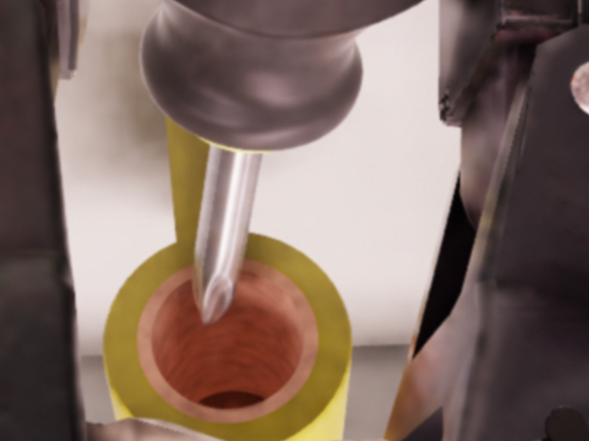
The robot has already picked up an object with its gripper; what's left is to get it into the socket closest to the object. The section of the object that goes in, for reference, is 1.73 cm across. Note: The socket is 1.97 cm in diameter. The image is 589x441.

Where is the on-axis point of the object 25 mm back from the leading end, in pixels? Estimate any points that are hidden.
[231, 186]
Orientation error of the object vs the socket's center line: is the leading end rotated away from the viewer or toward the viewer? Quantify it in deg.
12 degrees toward
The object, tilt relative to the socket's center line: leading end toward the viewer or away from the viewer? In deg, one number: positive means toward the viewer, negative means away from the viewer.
12
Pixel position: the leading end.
[207, 321]
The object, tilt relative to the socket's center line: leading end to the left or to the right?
left
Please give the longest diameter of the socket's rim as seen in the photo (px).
153
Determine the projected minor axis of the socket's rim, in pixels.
139
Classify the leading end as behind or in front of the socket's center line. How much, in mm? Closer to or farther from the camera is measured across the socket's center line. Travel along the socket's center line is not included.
2 mm behind
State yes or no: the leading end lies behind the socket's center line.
yes
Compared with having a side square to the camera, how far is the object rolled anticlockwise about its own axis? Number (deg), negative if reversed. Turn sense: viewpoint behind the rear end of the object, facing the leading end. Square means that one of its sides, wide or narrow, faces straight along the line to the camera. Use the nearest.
23
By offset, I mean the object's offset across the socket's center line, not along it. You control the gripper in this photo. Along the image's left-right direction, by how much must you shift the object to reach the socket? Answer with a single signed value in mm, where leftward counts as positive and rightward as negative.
-2 mm
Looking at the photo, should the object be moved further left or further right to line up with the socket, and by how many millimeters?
Further right, 2 mm
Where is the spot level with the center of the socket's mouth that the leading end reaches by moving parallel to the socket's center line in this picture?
[207, 322]
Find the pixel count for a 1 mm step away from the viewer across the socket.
7.1
